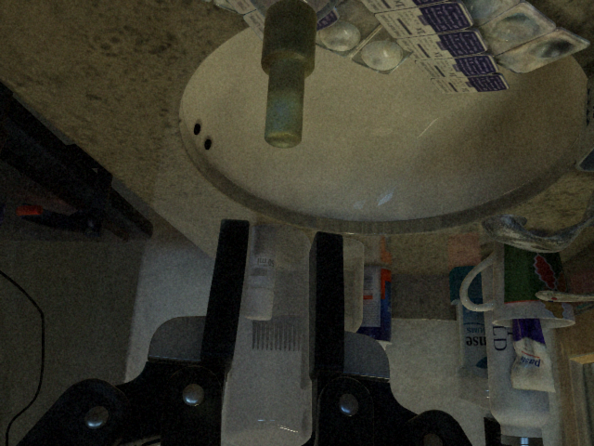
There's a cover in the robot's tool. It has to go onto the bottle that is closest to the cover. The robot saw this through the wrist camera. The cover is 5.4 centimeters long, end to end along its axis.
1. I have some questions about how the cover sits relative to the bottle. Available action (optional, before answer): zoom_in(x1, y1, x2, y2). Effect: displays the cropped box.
zoom_in(170, 76, 540, 446)
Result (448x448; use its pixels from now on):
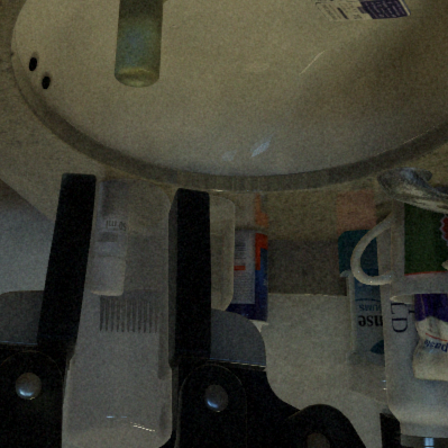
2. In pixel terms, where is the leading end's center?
[126, 205]
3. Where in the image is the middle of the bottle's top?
[136, 79]
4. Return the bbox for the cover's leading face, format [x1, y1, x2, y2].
[82, 178, 170, 230]
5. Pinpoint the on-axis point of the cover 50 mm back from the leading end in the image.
[118, 416]
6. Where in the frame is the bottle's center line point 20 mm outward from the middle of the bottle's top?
[131, 149]
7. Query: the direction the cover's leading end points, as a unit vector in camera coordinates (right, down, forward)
[0.00, -0.77, 0.64]
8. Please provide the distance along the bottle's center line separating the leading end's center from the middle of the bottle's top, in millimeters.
35.7 mm
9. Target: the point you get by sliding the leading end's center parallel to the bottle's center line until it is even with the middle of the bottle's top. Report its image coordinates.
[136, 74]
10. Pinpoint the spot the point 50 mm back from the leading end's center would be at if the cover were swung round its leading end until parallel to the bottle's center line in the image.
[109, 428]
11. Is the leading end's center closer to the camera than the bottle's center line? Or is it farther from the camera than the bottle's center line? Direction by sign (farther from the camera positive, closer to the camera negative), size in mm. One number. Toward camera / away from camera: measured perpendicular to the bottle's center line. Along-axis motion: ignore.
-2.7
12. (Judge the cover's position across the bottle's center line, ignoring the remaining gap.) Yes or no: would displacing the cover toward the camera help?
No
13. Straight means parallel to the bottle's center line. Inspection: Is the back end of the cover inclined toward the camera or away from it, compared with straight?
The back end is inclined 21° toward the camera.
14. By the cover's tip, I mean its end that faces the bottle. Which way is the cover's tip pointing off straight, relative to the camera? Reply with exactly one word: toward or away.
away
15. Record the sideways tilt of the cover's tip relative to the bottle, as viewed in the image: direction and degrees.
Left, 2°
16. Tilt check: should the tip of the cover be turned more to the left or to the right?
right
